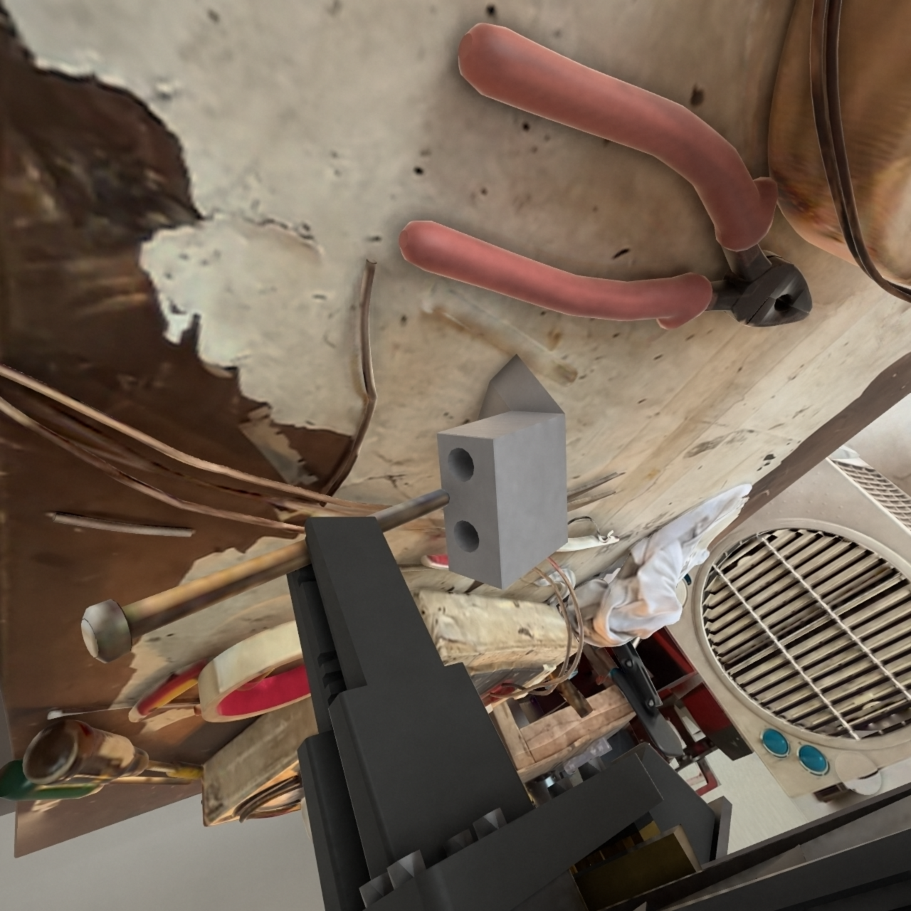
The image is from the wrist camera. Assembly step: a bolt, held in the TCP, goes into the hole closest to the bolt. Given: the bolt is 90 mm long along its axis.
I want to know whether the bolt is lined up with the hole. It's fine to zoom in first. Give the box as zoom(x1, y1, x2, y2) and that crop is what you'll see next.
zoom(360, 420, 510, 570)
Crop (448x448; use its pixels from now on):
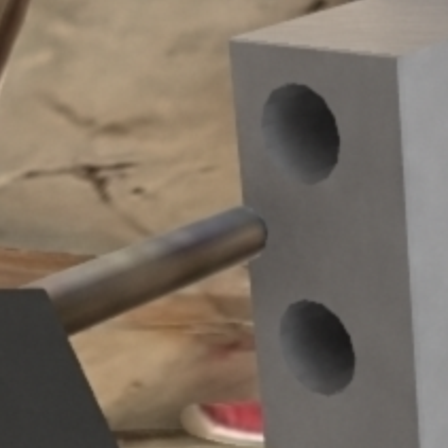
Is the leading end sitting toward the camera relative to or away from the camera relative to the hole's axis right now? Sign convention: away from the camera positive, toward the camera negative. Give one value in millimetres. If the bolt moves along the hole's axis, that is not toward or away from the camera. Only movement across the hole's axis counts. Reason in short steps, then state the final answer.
Leading end at (251, 229), hole at (299, 134)
Gap along the axis ≈ 7.6 mm
Pushed straight in, it lands at (300, 208)
Its miss has a component of 27.6 px away from the camera
Scale that way ≈ 6.88 px/mm
Offset = 27.6 / 6.88 = 4.0 mm
=> 4.0
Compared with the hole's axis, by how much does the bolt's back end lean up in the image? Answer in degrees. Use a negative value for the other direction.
2
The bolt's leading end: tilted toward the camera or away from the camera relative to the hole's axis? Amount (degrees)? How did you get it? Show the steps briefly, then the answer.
If it were straight, the bolt would be seen about 47° from end-on
It's seen about 41° from end-on
Its back end leans 47 - 41 = 6° toward the camera, so its leading end points away from the camera
=> 6° away
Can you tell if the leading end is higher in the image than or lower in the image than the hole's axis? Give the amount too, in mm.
7.1 mm lower
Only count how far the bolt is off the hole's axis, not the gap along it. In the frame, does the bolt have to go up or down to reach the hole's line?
It has to go up in the frame.
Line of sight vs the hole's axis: 44°
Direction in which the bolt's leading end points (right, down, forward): [0.59, -0.17, 0.79]
